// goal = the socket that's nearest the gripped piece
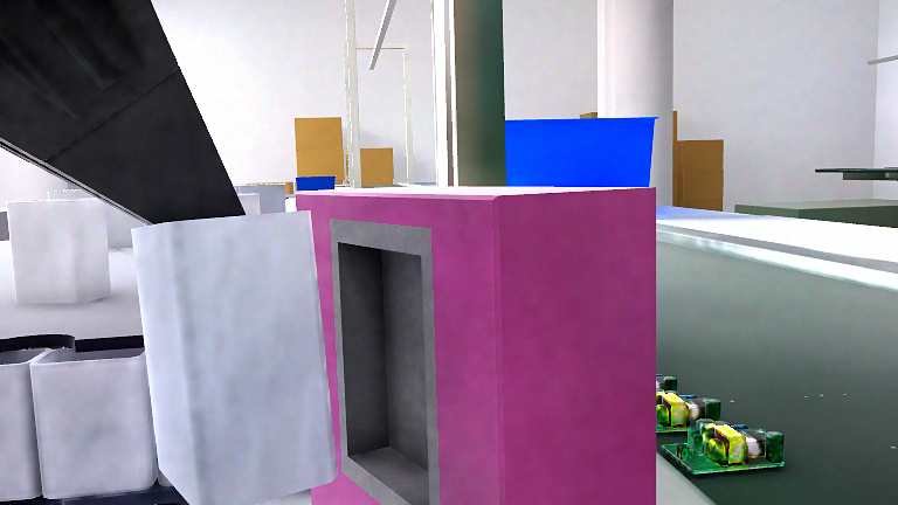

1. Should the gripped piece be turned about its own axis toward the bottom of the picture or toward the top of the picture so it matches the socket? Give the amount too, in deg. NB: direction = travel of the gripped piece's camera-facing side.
down, 5°
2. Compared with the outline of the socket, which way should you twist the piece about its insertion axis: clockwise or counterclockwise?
Twist it clockwise.
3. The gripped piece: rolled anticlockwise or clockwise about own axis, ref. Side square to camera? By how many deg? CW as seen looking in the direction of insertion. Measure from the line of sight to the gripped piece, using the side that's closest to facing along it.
clockwise, 9°
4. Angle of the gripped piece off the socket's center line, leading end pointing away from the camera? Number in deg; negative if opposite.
1
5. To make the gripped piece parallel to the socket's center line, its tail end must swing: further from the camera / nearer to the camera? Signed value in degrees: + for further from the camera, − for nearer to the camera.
1
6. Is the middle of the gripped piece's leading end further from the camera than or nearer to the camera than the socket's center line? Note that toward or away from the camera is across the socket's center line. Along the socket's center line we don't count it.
further
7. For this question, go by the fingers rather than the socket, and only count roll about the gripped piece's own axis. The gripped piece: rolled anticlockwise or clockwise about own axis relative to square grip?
anticlockwise
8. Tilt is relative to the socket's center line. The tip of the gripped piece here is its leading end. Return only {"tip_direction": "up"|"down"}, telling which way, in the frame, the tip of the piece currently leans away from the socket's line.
{"tip_direction": "up"}
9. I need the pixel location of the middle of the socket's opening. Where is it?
(379, 368)
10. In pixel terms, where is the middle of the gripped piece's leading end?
(292, 336)
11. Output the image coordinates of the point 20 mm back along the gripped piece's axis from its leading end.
(187, 354)
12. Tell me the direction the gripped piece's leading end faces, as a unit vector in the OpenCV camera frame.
[0.84, -0.11, 0.53]
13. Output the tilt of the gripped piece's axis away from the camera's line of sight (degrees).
71°
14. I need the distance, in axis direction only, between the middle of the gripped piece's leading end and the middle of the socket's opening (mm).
15.6 mm
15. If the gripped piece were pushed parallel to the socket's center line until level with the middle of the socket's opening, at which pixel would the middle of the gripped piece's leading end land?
(365, 325)
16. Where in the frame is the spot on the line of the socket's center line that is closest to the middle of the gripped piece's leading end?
(305, 381)
